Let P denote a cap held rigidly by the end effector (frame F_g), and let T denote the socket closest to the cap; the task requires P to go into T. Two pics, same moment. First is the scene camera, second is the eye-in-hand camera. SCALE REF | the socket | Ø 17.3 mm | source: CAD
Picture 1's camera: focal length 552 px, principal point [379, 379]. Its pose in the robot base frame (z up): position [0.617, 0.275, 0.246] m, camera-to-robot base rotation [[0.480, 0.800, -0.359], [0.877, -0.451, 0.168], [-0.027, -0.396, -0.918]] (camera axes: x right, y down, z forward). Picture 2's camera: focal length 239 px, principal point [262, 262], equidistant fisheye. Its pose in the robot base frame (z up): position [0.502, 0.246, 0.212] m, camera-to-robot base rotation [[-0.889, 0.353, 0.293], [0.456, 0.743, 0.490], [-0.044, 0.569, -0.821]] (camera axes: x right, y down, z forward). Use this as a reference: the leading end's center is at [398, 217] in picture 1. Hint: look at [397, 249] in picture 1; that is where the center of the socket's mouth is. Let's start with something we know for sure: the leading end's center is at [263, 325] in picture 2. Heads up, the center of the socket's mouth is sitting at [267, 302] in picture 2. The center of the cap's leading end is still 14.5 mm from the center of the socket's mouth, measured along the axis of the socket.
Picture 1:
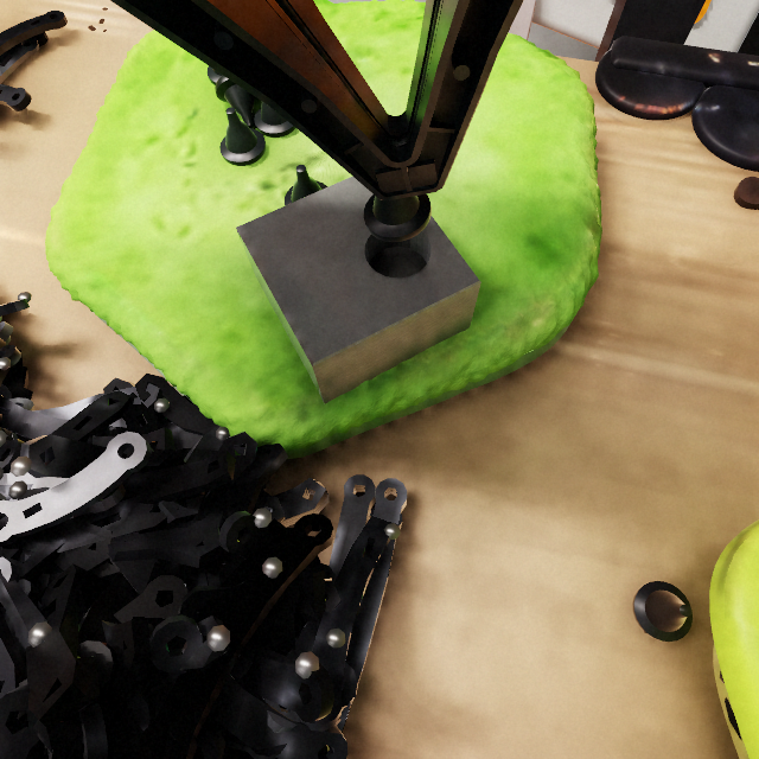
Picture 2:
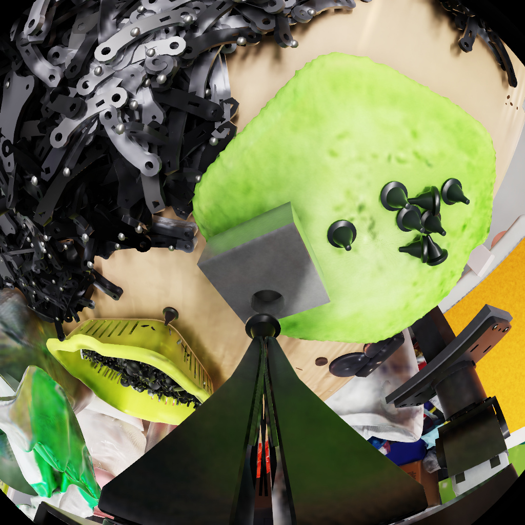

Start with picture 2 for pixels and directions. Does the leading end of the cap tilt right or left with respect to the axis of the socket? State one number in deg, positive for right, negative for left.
-1
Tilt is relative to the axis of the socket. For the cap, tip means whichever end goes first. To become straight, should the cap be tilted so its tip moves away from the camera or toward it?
It should be tilted so its tip moves toward the camera.
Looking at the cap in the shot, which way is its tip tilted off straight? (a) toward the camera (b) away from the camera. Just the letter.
b
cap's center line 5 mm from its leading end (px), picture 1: [395, 202]
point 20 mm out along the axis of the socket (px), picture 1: [398, 196]
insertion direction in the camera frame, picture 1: [0.03, 0.40, 0.92]
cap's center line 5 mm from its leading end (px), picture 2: [262, 332]
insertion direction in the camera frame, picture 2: [0.04, -0.57, 0.82]
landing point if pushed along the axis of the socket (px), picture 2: [264, 302]
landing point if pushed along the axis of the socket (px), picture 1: [398, 254]
